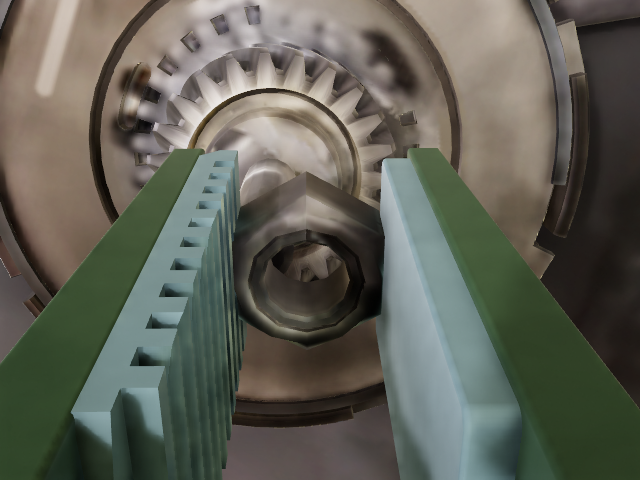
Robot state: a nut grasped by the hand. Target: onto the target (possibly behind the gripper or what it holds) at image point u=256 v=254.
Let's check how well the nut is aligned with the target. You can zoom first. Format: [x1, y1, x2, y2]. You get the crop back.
[130, 120, 430, 420]
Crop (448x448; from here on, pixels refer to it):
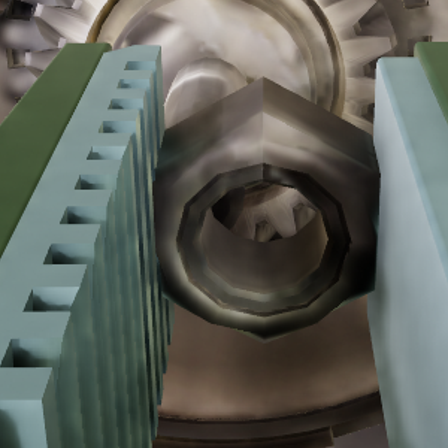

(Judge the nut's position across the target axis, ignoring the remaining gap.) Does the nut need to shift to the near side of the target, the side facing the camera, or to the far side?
far

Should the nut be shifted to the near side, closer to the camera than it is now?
No

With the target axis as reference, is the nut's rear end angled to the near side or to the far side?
far side

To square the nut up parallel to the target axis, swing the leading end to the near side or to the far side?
far side

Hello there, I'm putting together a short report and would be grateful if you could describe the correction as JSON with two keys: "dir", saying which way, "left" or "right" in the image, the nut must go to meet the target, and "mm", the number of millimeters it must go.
{"dir": "left", "mm": 6.0}

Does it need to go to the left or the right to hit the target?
left
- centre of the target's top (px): (189, 200)
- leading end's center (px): (264, 191)
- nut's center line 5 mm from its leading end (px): (263, 220)
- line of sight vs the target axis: 21°
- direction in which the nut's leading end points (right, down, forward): [-0.01, -0.44, 0.90]
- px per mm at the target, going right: 12.1
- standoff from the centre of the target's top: 3.0 mm
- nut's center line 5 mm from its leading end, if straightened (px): (264, 213)
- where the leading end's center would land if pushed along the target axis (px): (264, 179)
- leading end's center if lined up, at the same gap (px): (187, 212)
